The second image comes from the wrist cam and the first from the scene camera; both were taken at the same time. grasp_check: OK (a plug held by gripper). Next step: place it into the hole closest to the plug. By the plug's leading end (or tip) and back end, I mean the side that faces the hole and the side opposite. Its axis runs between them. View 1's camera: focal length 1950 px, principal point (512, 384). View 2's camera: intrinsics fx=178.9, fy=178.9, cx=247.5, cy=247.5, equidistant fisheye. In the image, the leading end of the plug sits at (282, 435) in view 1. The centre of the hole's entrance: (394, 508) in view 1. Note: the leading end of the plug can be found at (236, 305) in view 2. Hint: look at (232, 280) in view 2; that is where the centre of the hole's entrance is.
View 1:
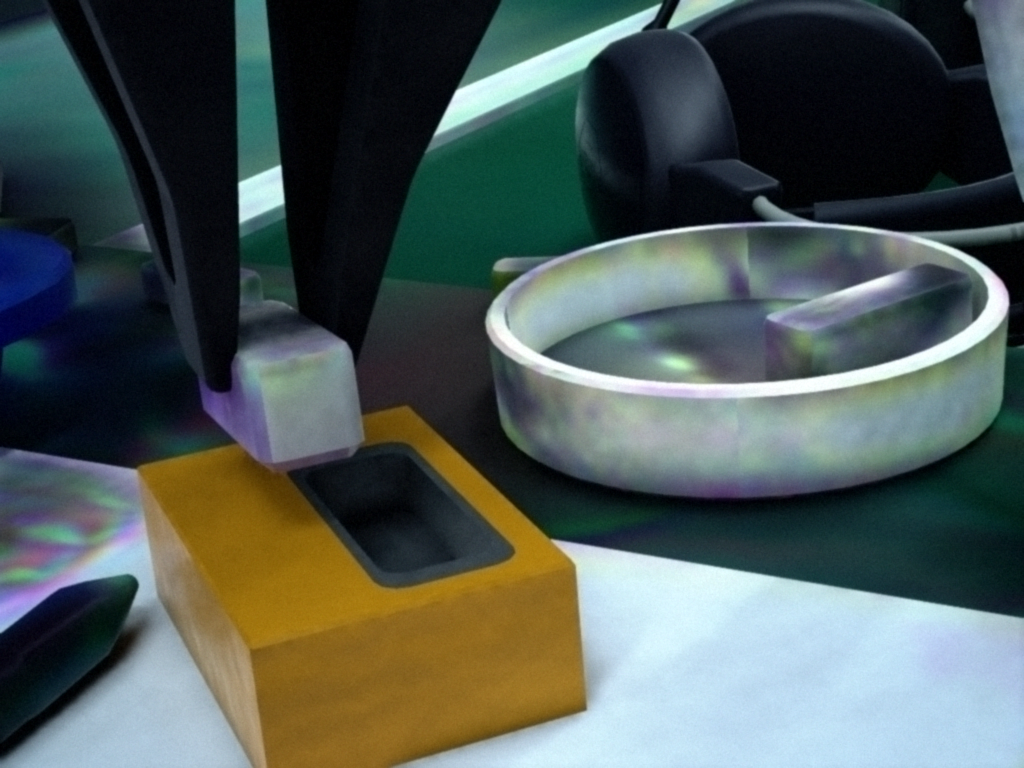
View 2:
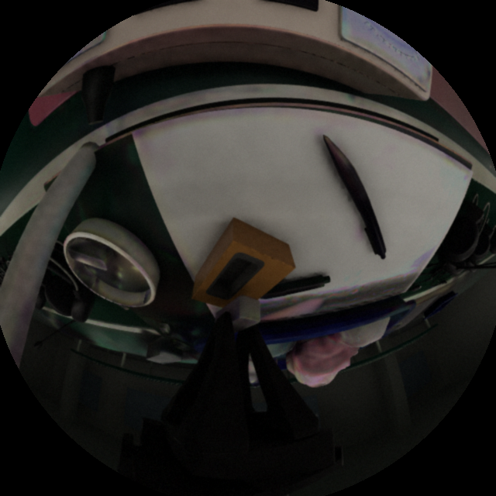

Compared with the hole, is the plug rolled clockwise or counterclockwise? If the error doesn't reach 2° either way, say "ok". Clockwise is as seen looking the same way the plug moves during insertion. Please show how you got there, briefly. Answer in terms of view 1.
Across its leading end, its midline runs from (234, 446) to (329, 425)
Matched to the hole, that would run from (234, 446) to (329, 425)
So it's rolled about 0°
Final answer: ok

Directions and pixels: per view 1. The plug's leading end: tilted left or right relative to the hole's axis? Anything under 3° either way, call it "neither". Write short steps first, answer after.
Leading end at (282, 435)
10 mm back along its center line: (271, 368)
If it were straight, that would be at (273, 370)
The difference has a component of 1.6 px left
At about 7.19 px/mm, that's 1.6 / 7.19 = 0.2 mm
Its back end leans asin(0.2 / 10) = 1° that way, so its leading end points right
Final answer: neither

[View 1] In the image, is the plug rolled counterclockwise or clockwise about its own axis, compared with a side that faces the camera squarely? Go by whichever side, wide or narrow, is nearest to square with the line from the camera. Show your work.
Across its leading end, its midline runs from (234, 446) to (329, 425)
Square to the camera, that would run from (233, 443) to (331, 428)
So it's rolled about 13° counterclockwise
Final answer: Counterclockwise

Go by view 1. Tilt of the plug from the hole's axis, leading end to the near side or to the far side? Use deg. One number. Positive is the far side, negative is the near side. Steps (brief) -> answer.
Leading end at (282, 435)
10 mm back along its center line: (271, 368)
If it were straight, that would be at (273, 370)
The difference has a component of 2.5 px to the far side
At about 2.43 px/mm, that's 2.5 / 2.43 = 1.0 mm
Its back end leans asin(1.0 / 10) = 6° that way, so its leading end points to the near side
Final answer: -6

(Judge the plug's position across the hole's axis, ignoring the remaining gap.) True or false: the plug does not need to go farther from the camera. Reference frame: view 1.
True

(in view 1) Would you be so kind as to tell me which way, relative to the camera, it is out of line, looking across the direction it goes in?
Away from the camera
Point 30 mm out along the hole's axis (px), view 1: (371, 304)
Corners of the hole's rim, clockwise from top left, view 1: (299, 473), (401, 449), (500, 548), (385, 577)
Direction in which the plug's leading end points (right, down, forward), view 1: [0.12, 0.96, 0.26]
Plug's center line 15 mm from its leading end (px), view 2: (235, 326)
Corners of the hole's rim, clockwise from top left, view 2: (236, 256), (260, 266), (229, 297), (208, 291)
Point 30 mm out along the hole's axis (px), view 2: (231, 324)
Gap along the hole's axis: 8.3 mm
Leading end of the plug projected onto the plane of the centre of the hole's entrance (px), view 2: (236, 295)
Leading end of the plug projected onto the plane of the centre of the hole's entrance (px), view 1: (289, 489)

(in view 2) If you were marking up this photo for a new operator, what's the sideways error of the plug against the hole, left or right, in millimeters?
Right, 2.5 mm

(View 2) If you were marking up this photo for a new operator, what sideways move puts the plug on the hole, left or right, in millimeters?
Left, 2.5 mm
